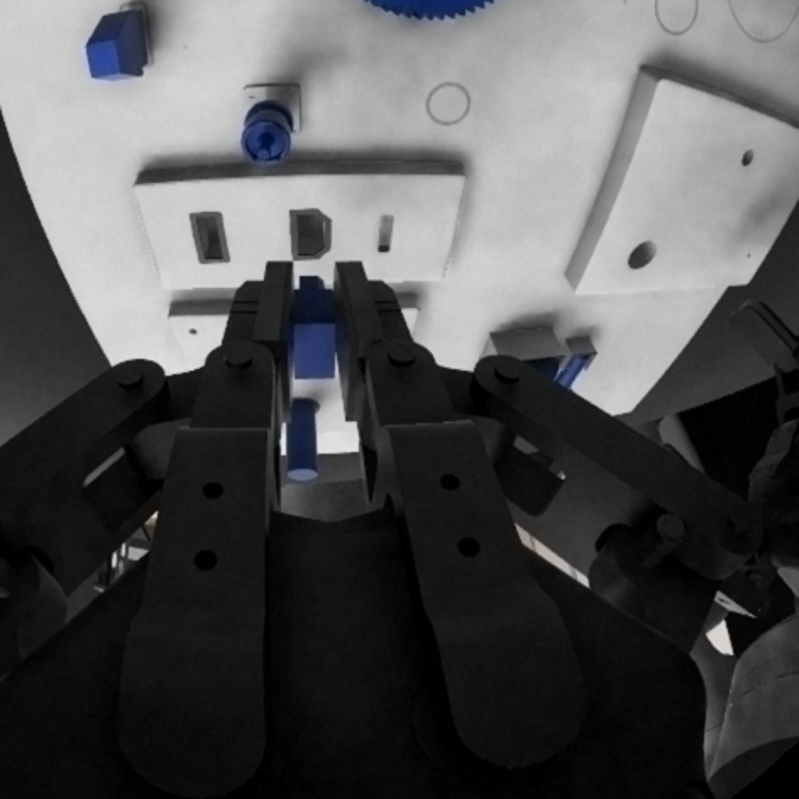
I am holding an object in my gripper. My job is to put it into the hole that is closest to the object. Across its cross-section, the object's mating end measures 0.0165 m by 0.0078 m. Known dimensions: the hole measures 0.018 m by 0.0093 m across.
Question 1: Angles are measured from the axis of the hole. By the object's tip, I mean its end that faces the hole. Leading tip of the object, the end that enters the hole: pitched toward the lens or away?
Away

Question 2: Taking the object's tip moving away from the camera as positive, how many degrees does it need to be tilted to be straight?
-8.1°

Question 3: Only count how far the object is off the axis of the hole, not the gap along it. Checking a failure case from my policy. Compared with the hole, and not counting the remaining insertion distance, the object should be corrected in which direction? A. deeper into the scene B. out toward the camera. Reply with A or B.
B

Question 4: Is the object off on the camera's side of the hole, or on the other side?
the other side
